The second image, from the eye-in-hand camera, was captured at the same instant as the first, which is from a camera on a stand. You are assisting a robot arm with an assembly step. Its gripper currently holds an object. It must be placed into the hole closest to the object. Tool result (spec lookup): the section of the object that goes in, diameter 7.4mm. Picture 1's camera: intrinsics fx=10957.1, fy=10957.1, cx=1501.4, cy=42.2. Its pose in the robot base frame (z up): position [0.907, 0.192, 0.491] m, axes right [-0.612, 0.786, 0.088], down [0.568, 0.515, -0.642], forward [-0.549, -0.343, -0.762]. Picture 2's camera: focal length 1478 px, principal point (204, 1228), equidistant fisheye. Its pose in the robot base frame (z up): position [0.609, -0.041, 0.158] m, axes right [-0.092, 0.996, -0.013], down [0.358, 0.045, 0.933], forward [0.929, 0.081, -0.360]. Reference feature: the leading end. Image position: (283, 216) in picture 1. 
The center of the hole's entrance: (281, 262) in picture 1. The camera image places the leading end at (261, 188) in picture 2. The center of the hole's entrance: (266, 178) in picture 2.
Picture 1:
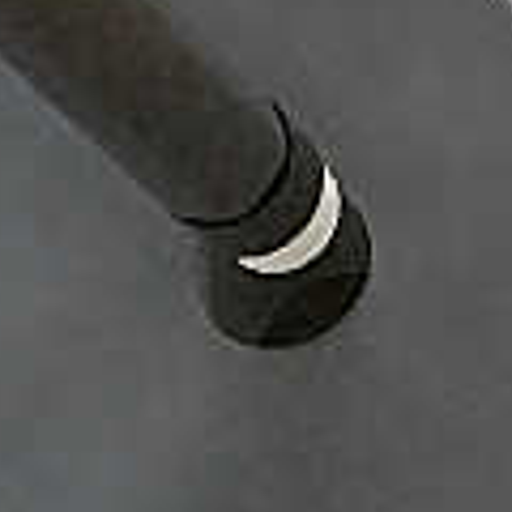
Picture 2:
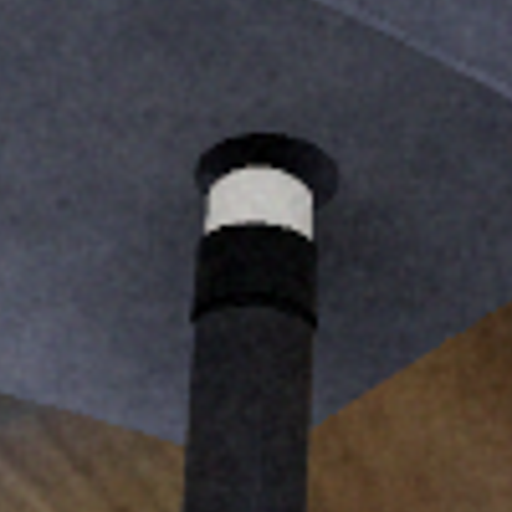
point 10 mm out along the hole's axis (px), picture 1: (230, 186)
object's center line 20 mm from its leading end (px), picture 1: (152, 92)
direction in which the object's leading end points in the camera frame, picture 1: [0.21, 0.31, 0.93]
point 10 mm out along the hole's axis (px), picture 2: (261, 298)
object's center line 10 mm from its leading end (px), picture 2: (253, 321)
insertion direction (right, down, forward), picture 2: [0.05, -1.00, -0.01]
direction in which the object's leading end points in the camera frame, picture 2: [0.05, -0.99, -0.11]
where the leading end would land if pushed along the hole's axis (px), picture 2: (262, 162)
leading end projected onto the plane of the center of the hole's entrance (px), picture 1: (294, 233)

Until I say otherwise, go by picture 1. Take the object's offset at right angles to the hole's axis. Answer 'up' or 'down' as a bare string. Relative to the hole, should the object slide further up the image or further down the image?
down

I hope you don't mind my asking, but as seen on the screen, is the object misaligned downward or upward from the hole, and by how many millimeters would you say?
Upward, 1.5 mm

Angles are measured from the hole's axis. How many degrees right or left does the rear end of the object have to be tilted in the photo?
4° right.

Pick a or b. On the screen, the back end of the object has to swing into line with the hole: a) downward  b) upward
b

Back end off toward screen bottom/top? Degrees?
Toward screen bottom, 5°

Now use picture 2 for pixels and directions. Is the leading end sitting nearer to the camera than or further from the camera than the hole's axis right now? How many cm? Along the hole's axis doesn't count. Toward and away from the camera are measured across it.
nearer, 0.16 cm

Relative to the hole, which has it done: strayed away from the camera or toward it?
toward
